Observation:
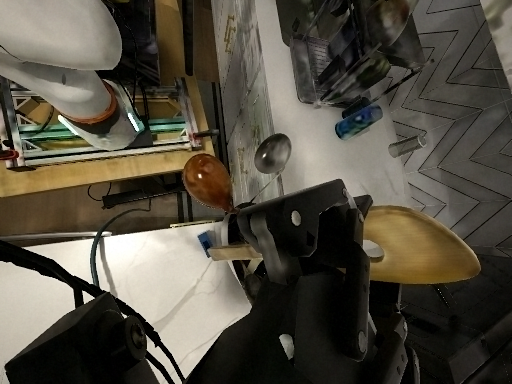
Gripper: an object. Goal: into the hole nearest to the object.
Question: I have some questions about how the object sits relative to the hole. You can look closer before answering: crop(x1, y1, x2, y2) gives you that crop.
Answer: crop(160, 200, 260, 300)
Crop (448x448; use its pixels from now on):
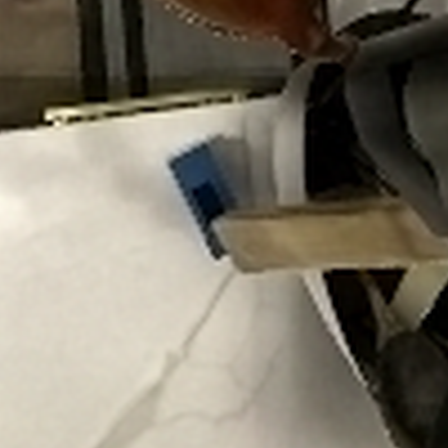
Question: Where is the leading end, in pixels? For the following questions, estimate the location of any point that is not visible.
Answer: (231, 241)
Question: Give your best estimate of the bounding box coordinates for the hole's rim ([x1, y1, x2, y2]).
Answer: [190, 179, 233, 236]
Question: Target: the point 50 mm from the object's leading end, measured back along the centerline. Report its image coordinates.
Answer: (295, 236)
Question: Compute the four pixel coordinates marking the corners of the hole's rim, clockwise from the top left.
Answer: (190, 190), (211, 179), (233, 225), (213, 236)
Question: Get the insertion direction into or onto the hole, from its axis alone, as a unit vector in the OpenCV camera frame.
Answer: [-0.33, 0.17, 0.93]
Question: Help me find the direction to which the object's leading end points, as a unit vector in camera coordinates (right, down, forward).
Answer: [-0.64, 0.29, 0.71]
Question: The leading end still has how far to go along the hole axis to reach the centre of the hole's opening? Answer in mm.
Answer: Unclear from nearly end-on: roughly 93 to 139 mm. A look from the side would settle it.
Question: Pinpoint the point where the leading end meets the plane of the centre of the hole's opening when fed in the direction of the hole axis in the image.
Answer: (212, 208)
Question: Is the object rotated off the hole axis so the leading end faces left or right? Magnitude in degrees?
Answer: left, 21 deg
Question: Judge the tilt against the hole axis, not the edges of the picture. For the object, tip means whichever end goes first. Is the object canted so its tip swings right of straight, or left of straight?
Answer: Left
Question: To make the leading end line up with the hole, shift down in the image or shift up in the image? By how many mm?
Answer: Hard to tell from this view: somewhere between 3 mm up and 7 mm down. I'd look again from closer, or from another side.
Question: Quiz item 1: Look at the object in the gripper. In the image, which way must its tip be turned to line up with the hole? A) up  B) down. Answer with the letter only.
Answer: A
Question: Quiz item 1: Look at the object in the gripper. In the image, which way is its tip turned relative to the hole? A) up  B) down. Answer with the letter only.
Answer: B
